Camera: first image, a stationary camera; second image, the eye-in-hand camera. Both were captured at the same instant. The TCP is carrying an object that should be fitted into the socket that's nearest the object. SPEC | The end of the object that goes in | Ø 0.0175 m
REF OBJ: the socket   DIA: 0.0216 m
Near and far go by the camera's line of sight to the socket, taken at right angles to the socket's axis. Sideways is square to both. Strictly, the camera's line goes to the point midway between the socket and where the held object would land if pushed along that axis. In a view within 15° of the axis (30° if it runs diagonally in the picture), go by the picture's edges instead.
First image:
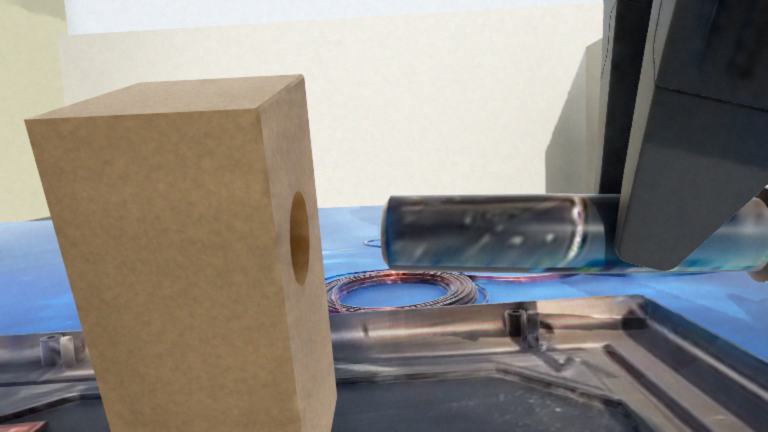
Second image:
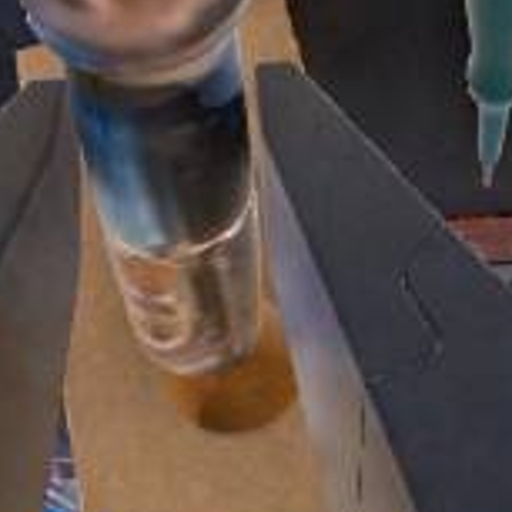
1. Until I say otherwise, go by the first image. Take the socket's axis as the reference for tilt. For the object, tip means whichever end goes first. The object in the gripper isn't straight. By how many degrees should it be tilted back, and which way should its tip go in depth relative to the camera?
6°, tip toward the camera

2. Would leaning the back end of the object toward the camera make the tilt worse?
Yes

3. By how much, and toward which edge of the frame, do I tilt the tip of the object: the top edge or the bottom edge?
2° toward the bottom edge

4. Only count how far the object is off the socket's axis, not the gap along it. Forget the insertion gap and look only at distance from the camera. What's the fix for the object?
Move it toward the camera.

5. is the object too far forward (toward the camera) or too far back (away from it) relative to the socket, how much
too far back, 1.8 mm
